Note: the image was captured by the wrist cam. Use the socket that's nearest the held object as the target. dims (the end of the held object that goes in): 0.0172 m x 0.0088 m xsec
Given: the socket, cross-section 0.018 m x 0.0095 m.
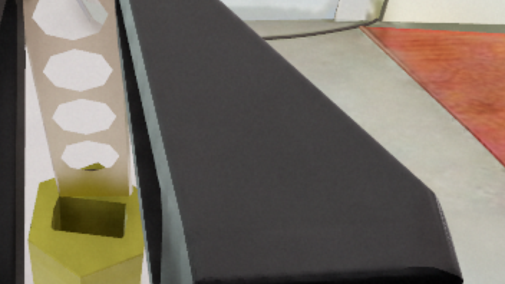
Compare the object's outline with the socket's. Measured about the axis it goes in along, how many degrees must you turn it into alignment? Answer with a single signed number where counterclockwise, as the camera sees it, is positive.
-6 degrees

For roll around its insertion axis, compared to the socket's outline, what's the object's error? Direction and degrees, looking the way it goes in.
Counterclockwise 6°

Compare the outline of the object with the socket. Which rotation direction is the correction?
Clockwise

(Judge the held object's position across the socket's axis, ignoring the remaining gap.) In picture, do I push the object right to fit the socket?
No

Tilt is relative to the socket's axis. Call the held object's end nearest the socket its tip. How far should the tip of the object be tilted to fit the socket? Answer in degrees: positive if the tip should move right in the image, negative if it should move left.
-4°

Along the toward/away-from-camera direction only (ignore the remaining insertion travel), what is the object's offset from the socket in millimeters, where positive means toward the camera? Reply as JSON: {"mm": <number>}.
{"mm": -3.5}
